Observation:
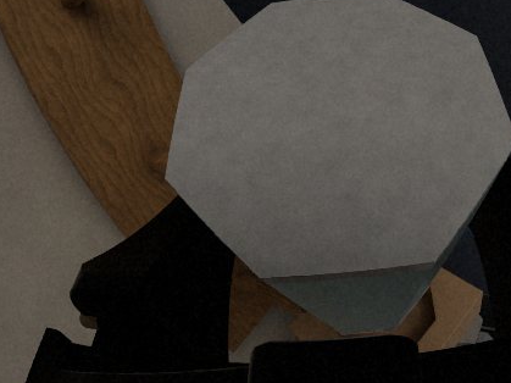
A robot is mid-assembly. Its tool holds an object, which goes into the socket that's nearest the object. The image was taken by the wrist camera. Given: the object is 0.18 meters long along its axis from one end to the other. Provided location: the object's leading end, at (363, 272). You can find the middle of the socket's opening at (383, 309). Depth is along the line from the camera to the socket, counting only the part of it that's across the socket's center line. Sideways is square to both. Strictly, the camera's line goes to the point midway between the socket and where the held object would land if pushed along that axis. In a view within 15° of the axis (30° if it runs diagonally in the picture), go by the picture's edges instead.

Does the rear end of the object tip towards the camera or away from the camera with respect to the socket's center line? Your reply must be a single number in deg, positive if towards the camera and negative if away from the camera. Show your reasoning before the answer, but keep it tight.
If it were straight, the object would be seen about 26° from end-on
It's seen about 12° from end-on
Its rear end leans 26 - 12 = 14° towards the camera, so its leading end points away from the camera
Answer: 14
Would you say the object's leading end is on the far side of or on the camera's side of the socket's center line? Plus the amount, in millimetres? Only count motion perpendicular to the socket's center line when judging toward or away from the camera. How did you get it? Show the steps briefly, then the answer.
Leading end at (363, 272), socket at (383, 309)
Gap along the axis ≈ 80.1 mm
Pushed straight in, it lands at (384, 309)
Its miss has a component of 0.6 px towards the camera
Scale that way ≈ 1.12 px/mm
Offset = 0.6 / 1.12 = 0.5 mm
Answer: 0.5 mm to the camera's side
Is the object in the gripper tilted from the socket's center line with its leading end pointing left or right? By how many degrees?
4° left
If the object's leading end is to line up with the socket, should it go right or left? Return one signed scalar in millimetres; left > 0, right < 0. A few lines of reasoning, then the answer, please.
Leading end at (363, 272), socket at (383, 309)
Gap along the axis ≈ 80.1 mm
Pushed straight in, it lands at (384, 309)
Its miss has a component of 0.4 px right
Scale that way ≈ 1.24 px/mm
Offset = 0.4 / 1.24 = 0.3 mm
Answer: 0.3
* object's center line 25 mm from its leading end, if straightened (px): (353, 256)
